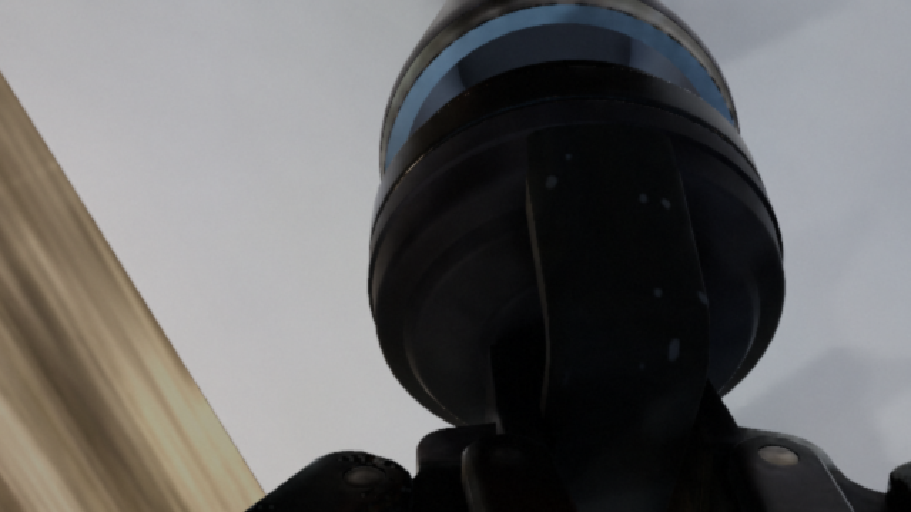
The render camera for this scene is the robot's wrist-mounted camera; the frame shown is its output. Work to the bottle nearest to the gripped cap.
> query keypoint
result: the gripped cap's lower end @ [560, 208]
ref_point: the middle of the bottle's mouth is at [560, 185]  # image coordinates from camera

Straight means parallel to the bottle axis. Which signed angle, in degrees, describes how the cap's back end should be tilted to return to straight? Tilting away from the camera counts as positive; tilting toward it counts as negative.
-22°
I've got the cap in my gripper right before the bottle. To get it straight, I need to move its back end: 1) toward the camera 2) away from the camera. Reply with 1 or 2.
1
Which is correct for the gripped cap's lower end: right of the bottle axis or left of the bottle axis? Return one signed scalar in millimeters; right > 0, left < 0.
0
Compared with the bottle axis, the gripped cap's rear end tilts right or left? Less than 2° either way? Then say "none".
none
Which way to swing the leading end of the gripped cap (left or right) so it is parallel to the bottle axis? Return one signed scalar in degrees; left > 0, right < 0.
-1
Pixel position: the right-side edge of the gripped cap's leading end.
[732, 184]
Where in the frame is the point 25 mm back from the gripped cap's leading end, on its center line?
[573, 293]
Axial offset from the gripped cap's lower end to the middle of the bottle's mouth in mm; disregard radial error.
15 mm
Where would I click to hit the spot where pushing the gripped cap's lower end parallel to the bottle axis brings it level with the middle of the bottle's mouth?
[558, 187]
